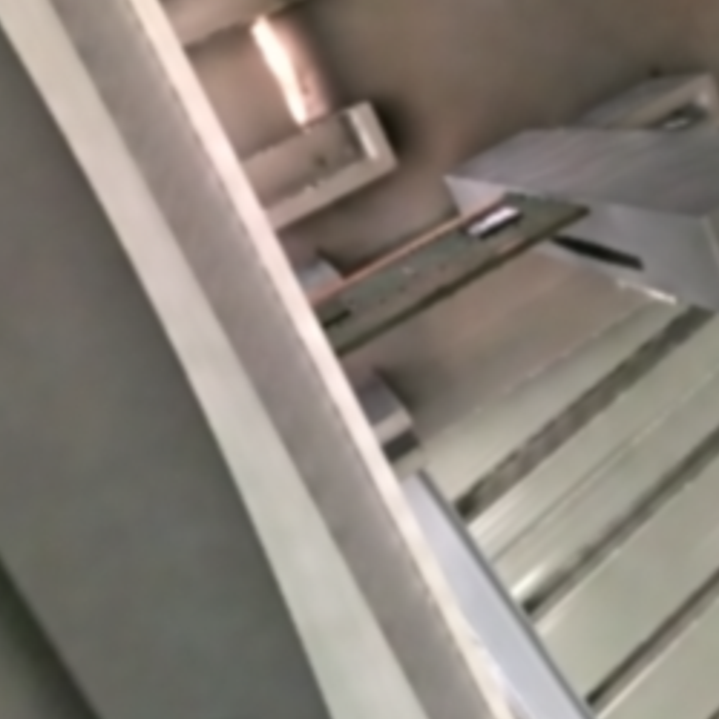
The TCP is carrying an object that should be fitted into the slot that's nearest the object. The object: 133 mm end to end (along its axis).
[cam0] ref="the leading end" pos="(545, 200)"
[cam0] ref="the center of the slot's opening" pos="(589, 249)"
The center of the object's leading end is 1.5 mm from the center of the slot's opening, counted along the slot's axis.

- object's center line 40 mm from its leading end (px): (362, 303)
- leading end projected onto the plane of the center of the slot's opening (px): (551, 196)

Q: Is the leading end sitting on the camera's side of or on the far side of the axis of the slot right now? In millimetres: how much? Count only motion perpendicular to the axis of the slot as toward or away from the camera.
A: far side, 1.9 mm

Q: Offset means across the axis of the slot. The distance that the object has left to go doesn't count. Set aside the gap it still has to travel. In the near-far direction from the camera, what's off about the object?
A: It's too far from the camera.
